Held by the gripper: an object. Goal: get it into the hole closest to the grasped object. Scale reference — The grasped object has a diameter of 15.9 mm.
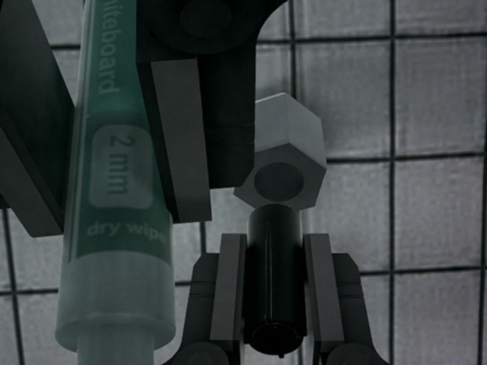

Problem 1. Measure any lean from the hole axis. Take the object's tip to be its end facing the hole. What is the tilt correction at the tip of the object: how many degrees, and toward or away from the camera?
2° toward the camera
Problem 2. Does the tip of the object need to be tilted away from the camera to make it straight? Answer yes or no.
no
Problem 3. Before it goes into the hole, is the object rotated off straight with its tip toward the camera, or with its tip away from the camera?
It's rotated with its tip away from the camera.
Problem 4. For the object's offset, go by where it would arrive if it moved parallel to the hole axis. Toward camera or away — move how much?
3 mm away from the camera.
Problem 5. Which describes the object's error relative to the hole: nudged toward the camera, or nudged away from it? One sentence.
It's nudged toward the camera.
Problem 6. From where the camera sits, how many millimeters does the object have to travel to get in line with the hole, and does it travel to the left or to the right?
2 mm, to the right
